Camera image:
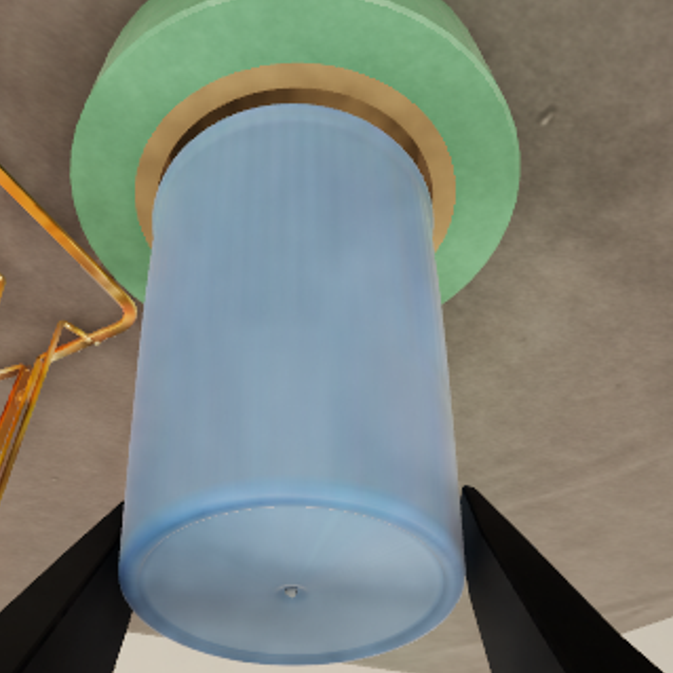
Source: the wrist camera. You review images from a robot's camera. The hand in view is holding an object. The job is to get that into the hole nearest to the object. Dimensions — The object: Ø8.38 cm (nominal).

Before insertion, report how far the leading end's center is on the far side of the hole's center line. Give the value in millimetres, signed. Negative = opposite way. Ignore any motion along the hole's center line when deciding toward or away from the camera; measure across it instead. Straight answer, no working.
-4
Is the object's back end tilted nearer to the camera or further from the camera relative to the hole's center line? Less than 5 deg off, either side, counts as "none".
Nearer
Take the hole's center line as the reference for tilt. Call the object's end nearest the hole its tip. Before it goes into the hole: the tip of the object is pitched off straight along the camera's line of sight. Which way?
Away from the lens
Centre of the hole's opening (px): (295, 214)
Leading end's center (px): (292, 236)
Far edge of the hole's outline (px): (296, 306)
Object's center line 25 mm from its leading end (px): (292, 287)
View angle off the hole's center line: 39 deg
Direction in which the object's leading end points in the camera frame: [0.01, -0.60, 0.80]
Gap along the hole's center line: 16 mm
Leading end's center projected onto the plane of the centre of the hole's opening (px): (292, 204)
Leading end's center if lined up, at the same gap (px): (295, 246)
